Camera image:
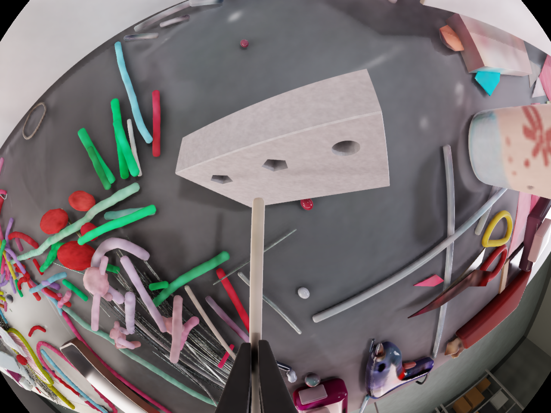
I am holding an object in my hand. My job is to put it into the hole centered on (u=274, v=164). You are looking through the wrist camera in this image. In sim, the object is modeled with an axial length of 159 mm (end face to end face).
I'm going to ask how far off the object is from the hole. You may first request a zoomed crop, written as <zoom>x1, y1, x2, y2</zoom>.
<zoom>210, 120, 370, 280</zoom>
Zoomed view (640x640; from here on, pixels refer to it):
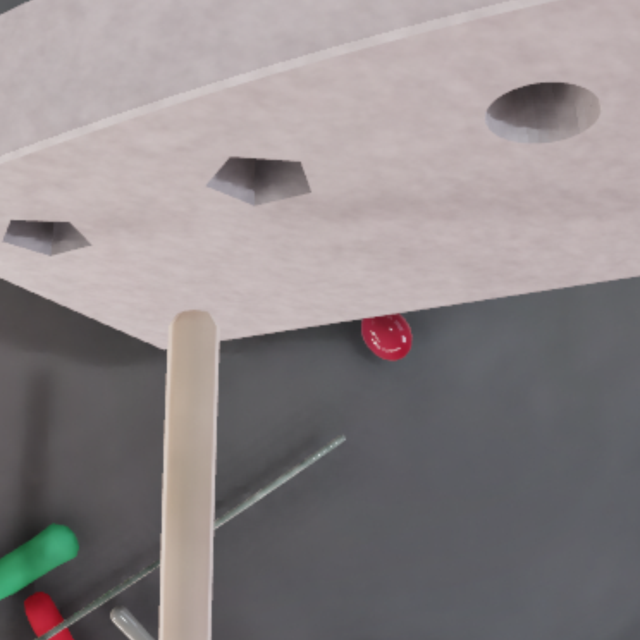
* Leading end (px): [193, 309]
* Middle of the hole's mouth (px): [257, 178]
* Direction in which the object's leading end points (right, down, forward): [0.03, -0.99, 0.13]
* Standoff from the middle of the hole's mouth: 9 mm
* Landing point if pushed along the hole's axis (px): [196, 221]

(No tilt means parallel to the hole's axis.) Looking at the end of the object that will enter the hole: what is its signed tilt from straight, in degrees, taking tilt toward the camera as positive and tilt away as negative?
9°

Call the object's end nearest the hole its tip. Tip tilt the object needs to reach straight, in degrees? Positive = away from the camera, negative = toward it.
+9°

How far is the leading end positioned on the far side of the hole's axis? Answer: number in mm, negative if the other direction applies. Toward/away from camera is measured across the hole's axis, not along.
9
